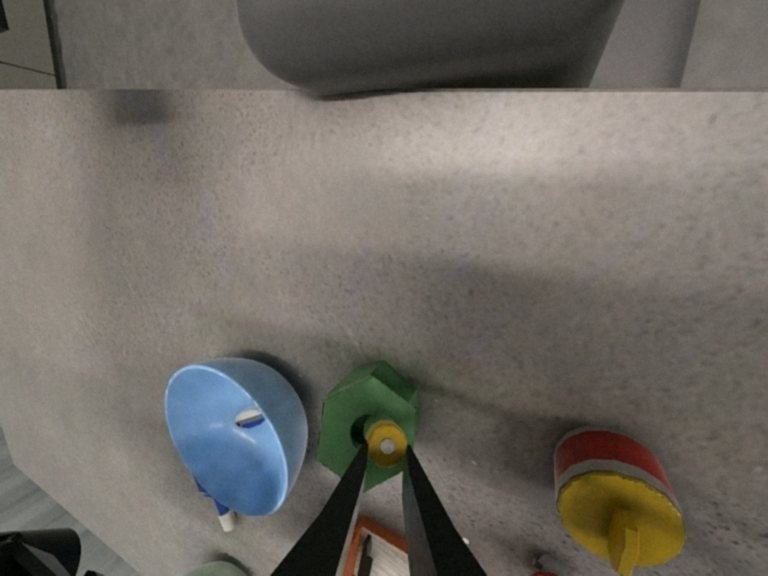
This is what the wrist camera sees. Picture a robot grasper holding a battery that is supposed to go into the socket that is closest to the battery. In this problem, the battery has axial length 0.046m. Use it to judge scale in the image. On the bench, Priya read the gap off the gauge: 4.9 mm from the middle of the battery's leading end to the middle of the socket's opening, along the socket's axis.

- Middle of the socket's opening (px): (367, 433)
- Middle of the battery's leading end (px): (378, 429)
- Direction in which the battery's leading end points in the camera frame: [-0.09, 0.26, 0.96]
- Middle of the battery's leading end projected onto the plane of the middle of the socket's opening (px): (377, 427)
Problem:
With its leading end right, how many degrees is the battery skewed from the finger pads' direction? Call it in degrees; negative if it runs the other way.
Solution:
-3
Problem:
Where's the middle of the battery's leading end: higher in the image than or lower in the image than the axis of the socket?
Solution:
Higher
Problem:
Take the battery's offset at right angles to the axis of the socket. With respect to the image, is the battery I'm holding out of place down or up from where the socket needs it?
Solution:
up
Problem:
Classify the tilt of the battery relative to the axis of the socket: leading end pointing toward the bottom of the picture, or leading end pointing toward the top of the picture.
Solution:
Down
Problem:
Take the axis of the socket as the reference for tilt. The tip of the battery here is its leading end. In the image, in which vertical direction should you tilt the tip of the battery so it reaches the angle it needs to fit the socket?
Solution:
Up
